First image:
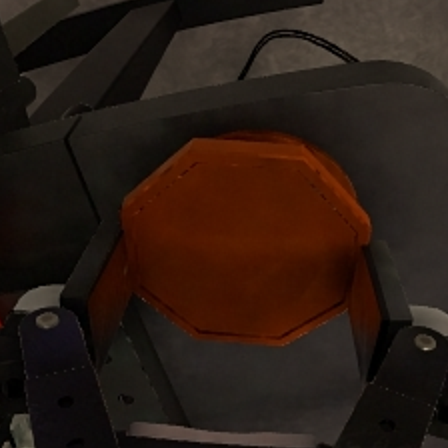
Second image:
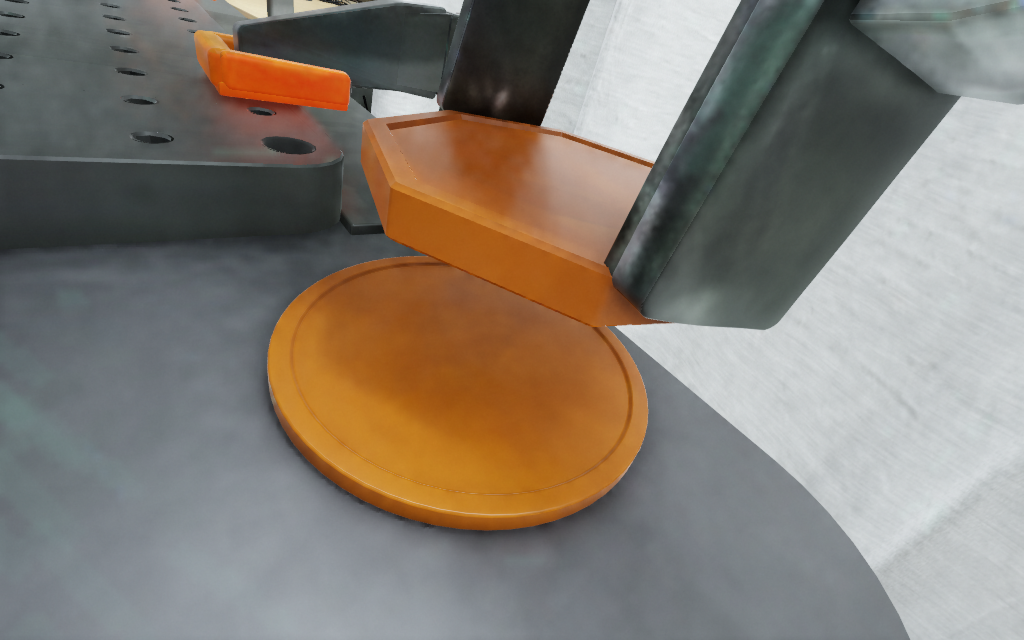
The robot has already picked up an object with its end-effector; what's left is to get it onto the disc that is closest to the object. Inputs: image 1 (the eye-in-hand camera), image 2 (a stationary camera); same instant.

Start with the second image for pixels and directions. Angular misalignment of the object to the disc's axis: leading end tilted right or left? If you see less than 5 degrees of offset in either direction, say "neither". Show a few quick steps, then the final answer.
Leading end at [564, 213]
10 mm back along its center line: [583, 153]
If it were straight, that would be at [584, 154]
The difference has a component of 0.7 px left
At about 6.39 px/mm, that's 0.7 / 6.39 = 0.1 mm
Its tail end leans asin(0.1 / 10) = 1° that way, so its leading end points right
Answer: neither
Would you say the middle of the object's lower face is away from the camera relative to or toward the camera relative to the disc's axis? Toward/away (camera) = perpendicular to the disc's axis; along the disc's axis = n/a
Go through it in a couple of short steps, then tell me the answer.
The second image: leading end at [564, 213], disc at [473, 346]
The first image: leading end at [244, 245], disc at [257, 229]
Let g be the gap along the axis, d the offset away from the second image's camera, and s the offset to the right in the second image
s ≈ 8.6 mm
In the second image it looks 25.3 mm out along the axis: 0.79 g + 0.61 d - 0.04 s = 25.3
In the first image it looks 4.5 mm out along the axis: 0.58 g - 0.43 d - 0.69 s = 4.5
Solving: g = 25.1 mm, d = 9.6 mm
Answer: Away
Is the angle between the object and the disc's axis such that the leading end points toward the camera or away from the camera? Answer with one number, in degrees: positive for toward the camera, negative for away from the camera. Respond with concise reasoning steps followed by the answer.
If it were straight, the object would be seen about 71° from end-on
It's seen about 72° from end-on
Its tail end leans 72 - 71 = 1° away from the camera, so its leading end points toward the camera
Answer: 1
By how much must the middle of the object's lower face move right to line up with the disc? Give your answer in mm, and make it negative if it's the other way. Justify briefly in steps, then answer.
Leading end at [564, 213], disc at [473, 346]
Gap along the axis ≈ 25.2 mm
Pushed straight on, it lands at [525, 331]
Its miss has a component of 45.4 px right
Scale that way ≈ 5.27 px/mm
Offset = 45.4 / 5.27 = 8.6 mm
Answer: -8.6
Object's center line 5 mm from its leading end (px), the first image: [243, 256]
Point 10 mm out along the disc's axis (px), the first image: [256, 247]
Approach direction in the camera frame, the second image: [-0.24, 0.80, 0.55]
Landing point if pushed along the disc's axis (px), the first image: [247, 196]
